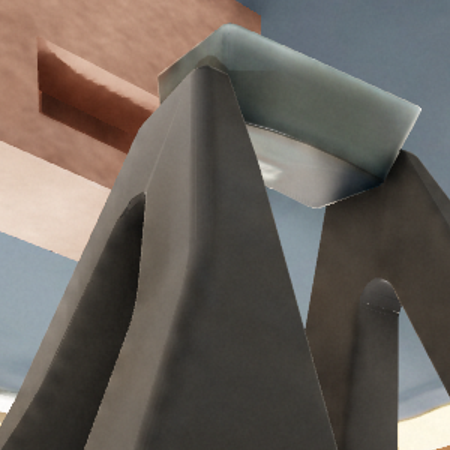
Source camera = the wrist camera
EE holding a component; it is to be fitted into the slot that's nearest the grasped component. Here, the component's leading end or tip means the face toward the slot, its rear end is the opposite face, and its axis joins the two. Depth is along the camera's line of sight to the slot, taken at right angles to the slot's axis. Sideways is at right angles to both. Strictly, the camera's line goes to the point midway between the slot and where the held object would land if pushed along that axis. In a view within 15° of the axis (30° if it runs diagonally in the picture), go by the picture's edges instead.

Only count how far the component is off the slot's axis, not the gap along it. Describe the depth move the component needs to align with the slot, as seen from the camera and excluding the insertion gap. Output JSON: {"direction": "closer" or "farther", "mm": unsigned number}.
{"direction": "farther", "mm": 9}
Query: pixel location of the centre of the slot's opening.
[118, 112]
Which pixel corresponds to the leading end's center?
[244, 149]
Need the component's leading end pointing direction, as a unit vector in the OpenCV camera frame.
[-0.53, 0.42, 0.73]
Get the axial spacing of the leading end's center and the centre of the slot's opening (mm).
22
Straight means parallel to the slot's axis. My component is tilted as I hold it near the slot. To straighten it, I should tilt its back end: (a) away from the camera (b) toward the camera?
a
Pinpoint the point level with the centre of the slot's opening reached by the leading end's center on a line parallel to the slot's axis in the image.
[141, 218]
